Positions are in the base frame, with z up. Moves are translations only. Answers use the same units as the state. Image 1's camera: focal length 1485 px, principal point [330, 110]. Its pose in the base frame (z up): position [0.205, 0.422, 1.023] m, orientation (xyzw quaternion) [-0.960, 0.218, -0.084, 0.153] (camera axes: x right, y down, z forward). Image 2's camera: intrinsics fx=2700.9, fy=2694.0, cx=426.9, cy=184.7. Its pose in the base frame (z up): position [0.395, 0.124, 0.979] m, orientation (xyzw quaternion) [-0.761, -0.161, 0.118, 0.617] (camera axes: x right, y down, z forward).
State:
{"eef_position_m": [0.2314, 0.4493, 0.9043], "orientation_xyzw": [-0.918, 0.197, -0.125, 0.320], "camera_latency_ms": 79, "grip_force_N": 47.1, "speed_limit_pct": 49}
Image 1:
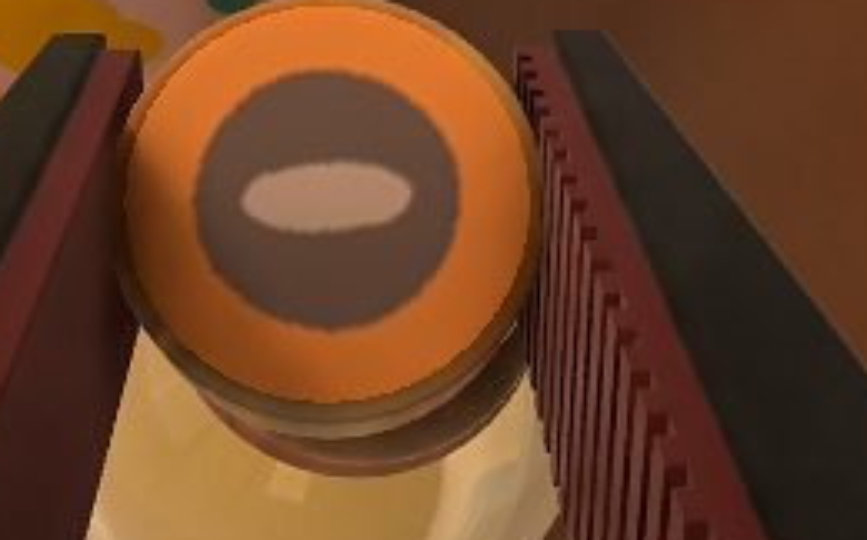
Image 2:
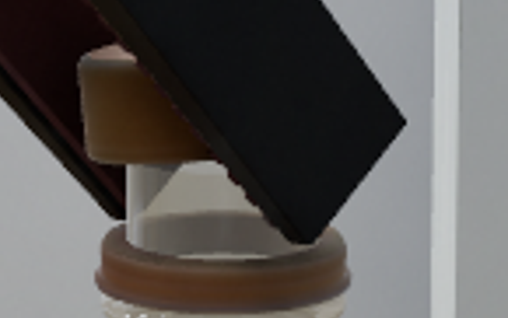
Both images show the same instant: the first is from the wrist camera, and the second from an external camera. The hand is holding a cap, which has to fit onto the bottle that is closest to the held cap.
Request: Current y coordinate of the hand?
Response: 0.4493
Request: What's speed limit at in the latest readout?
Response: 49%
